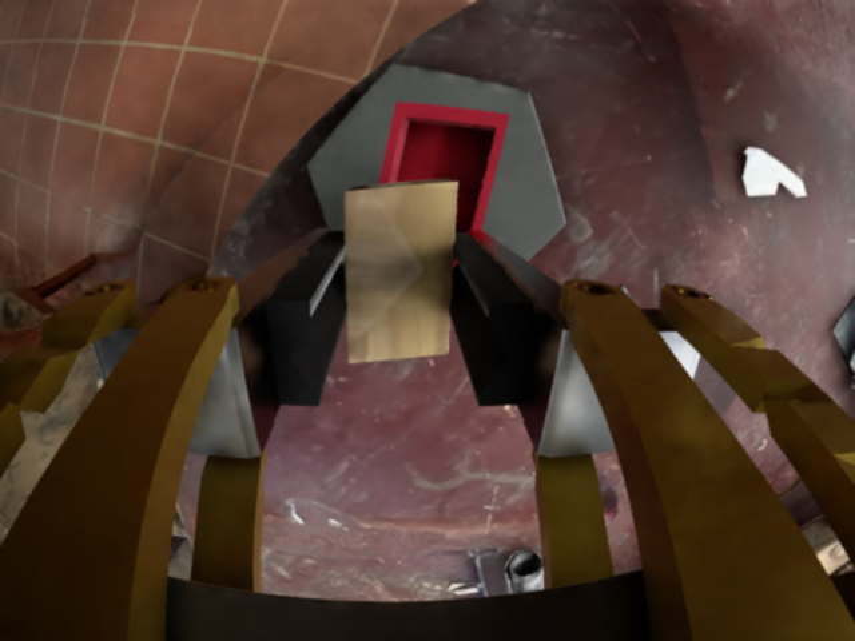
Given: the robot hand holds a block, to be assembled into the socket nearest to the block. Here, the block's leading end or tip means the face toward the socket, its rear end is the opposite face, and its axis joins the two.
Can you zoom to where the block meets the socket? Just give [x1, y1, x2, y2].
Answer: [210, 90, 600, 480]
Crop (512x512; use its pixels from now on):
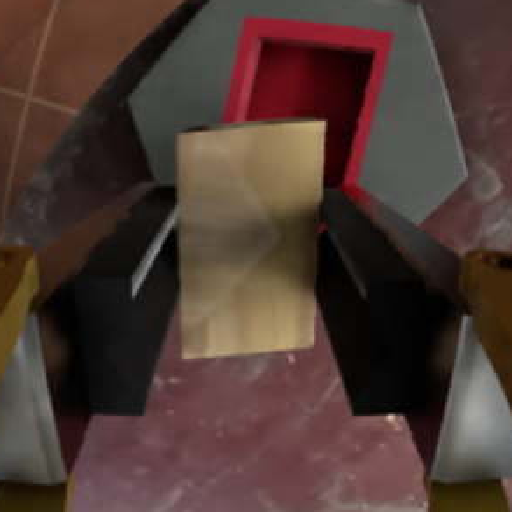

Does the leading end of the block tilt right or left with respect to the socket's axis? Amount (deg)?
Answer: 10° left

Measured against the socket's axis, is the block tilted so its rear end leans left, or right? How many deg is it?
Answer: 10° right

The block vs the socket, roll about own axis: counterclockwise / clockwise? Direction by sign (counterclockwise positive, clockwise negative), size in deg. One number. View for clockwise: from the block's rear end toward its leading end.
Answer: +10

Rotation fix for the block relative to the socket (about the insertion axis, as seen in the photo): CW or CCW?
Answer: CW

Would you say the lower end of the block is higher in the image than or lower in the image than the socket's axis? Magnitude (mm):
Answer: 21.0 mm lower

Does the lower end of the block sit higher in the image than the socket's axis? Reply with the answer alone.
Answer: No

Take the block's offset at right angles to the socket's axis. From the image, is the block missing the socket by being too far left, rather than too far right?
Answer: Yes

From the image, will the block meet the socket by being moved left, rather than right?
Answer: No

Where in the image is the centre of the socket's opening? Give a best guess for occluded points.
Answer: (294, 131)

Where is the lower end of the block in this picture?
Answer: (247, 217)

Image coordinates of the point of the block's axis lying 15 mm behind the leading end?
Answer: (248, 231)

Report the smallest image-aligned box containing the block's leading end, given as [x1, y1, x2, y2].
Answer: [190, 116, 310, 312]

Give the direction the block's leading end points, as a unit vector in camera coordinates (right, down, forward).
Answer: [-0.07, -0.36, 0.93]

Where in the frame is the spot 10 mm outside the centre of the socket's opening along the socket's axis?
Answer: (290, 133)

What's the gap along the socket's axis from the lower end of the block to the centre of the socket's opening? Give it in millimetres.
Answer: Hard to tell when looking along the axis: about 17 to 35 mm. A look from the side would settle it.

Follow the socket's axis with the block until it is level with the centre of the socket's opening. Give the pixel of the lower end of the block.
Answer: (263, 199)

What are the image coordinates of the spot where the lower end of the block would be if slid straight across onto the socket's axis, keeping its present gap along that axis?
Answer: (284, 136)

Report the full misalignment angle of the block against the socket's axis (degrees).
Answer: 10
